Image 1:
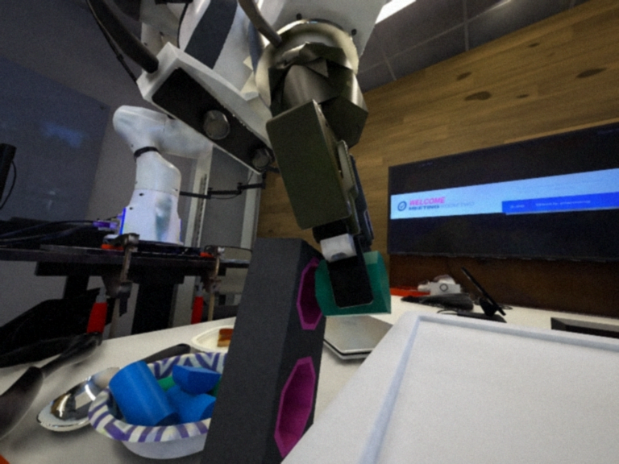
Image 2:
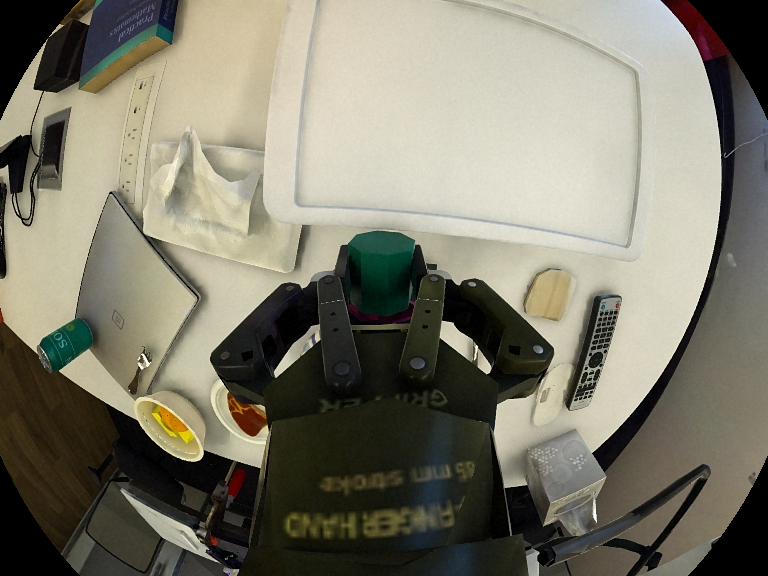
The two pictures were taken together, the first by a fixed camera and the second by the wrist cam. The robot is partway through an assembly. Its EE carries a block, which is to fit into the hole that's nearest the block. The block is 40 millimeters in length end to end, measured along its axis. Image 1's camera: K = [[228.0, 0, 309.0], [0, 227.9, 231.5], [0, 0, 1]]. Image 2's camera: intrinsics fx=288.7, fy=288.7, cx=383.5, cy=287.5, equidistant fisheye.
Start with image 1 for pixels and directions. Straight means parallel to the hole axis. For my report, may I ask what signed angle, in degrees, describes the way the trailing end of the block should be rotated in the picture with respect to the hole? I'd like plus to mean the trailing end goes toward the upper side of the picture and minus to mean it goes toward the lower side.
-11°

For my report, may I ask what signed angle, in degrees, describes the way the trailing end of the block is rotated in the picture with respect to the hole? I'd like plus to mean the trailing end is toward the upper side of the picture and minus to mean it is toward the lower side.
+11°

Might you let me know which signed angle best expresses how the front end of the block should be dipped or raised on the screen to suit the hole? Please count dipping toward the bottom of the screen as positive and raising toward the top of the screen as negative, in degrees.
-11°

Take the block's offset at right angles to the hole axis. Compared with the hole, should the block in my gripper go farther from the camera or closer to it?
It should go closer to the camera.

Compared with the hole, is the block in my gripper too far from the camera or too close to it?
It's too far from the camera.

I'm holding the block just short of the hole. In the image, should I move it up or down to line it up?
down

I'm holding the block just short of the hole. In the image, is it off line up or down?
up
